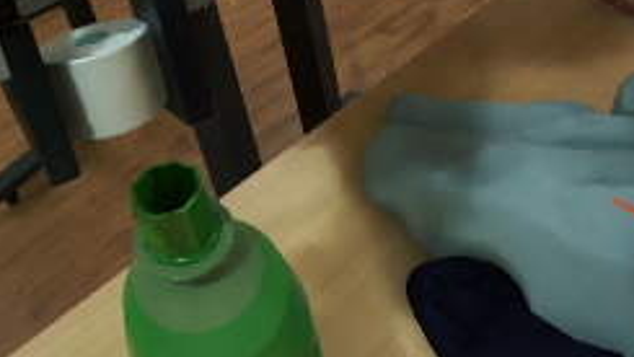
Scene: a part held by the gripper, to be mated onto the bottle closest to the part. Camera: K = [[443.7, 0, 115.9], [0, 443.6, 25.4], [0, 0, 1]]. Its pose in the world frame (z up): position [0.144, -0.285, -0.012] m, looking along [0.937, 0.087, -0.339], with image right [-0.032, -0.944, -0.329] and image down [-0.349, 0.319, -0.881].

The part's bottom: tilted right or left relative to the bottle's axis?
left
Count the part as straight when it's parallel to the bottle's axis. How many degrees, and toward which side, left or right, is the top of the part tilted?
4 degrees, right
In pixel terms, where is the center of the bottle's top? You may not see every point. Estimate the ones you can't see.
(165, 187)
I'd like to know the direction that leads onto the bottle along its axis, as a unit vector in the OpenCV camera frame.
[0.33, 0.88, 0.34]
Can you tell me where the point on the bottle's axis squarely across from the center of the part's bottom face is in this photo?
(127, 88)
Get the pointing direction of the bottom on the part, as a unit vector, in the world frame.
[-0.09, 0.06, -0.99]
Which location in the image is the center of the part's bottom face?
(113, 110)
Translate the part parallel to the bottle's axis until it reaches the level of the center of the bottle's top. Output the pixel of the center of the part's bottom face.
(154, 212)
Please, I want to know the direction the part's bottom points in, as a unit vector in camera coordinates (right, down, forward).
[0.27, 0.93, 0.25]
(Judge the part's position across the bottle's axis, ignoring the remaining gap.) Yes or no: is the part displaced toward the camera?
Yes
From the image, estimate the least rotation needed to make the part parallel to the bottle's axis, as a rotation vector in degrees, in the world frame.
[-4, -5, 0]
